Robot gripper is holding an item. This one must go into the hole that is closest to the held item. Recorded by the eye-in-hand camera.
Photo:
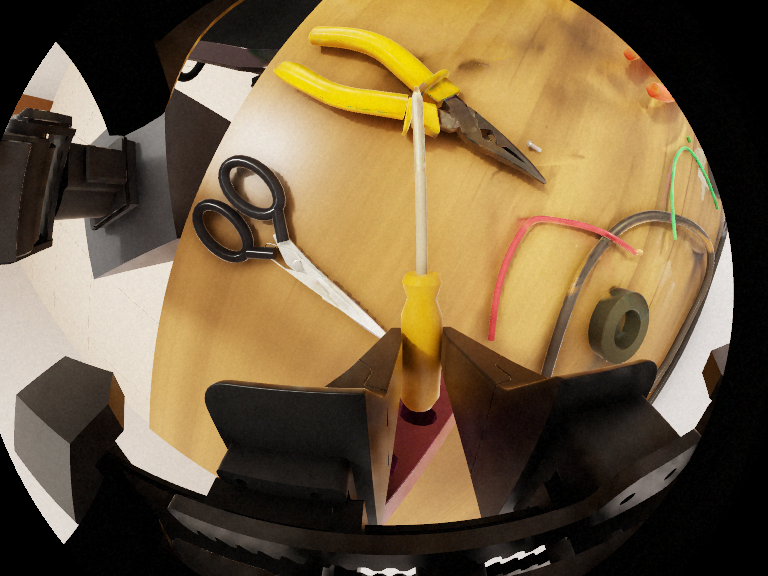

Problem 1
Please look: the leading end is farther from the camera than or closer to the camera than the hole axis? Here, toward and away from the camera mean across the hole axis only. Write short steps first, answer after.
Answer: Leading end at (419, 405), hole at (417, 413)
Gap along the axis ≈ 10.3 mm
Pushed straight in, it lands at (413, 423)
Its miss has a component of 10.4 px closer to the camera
Scale that way ≈ 1.24 px/mm
Offset = 10.4 / 1.24 = 8.4 mm
=> Closer

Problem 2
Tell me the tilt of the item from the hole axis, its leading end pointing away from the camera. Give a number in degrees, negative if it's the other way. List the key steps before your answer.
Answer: If it were straight, the item would be seen about 56° from end-on
It's seen about 52° from end-on
Its back end leans 56 - 52 = 4° closer to the camera, so its leading end points farther from the camera
=> 4

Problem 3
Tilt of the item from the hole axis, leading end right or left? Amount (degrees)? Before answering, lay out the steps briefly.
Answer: Leading end at (419, 405)
50 mm back along its center line: (421, 295)
If it were straight, that would be at (447, 295)
The difference has a component of 24.4 px left
At about 2.67 px/mm, that's 24.4 / 2.67 = 9.1 mm
Its back end leans asin(9.1 / 50) = 10° that way, so its leading end points right
=> 10° right
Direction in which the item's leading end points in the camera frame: [0.03, 0.97, 0.24]
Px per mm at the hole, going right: 2.1
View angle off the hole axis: 55°
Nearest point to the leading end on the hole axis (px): (422, 396)
